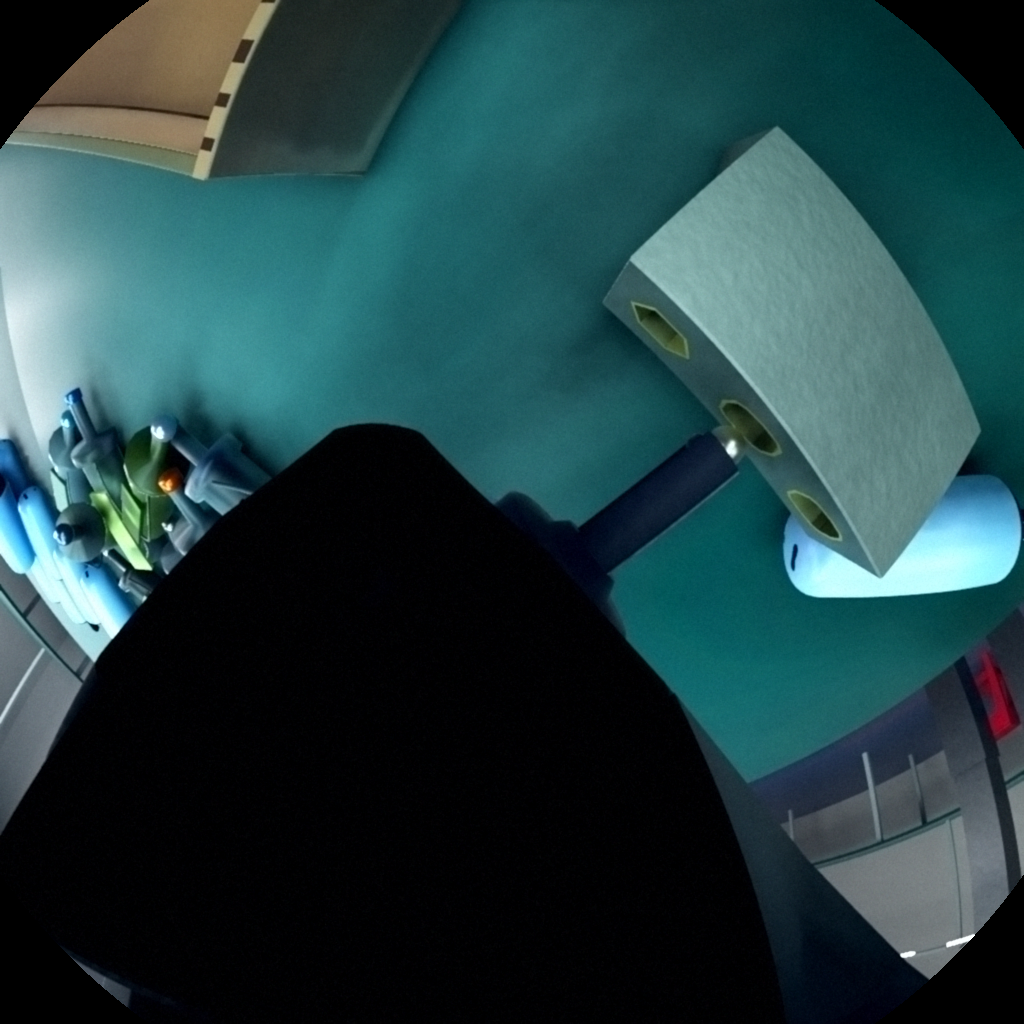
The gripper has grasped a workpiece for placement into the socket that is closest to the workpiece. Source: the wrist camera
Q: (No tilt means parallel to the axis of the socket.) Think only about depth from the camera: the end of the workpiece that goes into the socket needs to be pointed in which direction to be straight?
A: Toward the camera

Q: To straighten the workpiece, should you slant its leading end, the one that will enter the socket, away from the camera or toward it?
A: toward

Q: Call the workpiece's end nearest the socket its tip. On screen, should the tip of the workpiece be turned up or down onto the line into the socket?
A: up
